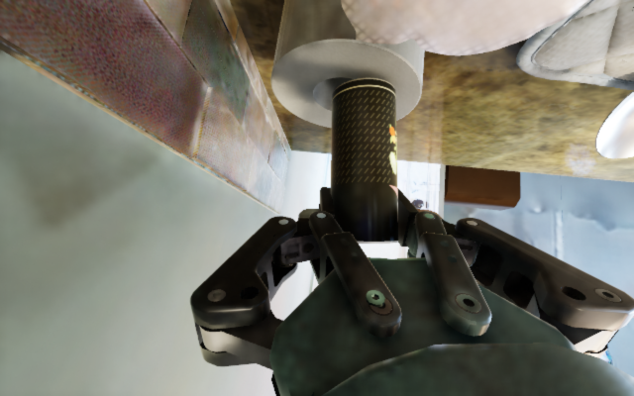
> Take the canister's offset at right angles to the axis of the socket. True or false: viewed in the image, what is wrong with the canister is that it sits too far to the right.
True

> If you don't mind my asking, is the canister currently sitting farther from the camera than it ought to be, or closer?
closer

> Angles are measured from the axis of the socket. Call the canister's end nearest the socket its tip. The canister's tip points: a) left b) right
a

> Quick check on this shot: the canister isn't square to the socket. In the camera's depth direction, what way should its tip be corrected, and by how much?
Away from the camera, 4°
